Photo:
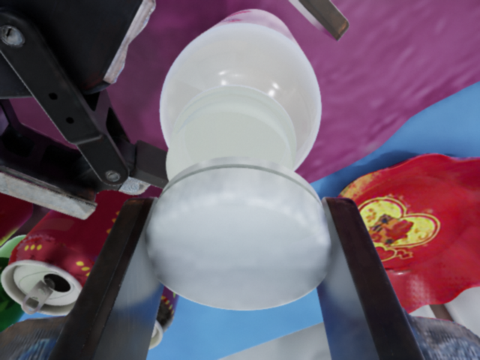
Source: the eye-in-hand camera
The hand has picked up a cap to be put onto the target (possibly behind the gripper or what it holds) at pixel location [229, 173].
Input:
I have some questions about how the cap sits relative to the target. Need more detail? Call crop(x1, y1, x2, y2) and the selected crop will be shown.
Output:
crop(80, 50, 370, 340)
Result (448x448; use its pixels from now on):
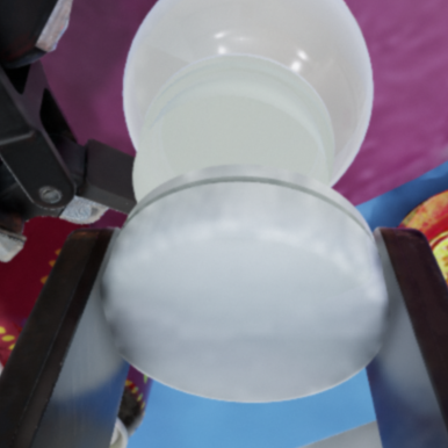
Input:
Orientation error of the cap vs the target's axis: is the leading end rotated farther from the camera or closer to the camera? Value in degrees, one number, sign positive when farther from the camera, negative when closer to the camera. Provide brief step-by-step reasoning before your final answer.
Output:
If it were straight, the cap would be seen about 40° from end-on
It's seen about 48° from end-on
Its back end leans 48 - 40 = 8° farther from the camera, so its leading end points closer to the camera
=> -8
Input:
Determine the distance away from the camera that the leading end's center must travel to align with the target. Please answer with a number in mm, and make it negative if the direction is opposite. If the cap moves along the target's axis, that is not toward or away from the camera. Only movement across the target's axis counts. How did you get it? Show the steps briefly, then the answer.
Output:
Leading end at [246, 268], target at [230, 190]
Gap along the axis ≈ 15.8 mm
Pushed straight on, it lands at [251, 212]
Its miss has a component of 19.7 px farther from the camera
Scale that way ≈ 4.69 px/mm
Offset = 19.7 / 4.69 = 4.2 mm
=> -4.2
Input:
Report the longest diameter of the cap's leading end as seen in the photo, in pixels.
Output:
259
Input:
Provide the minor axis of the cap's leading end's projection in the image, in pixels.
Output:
179
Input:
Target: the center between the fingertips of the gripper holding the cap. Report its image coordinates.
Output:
[247, 265]
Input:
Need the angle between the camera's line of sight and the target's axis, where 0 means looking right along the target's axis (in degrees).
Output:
31
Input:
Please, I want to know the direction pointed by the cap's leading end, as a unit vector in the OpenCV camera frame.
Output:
[0.05, -0.63, 0.78]
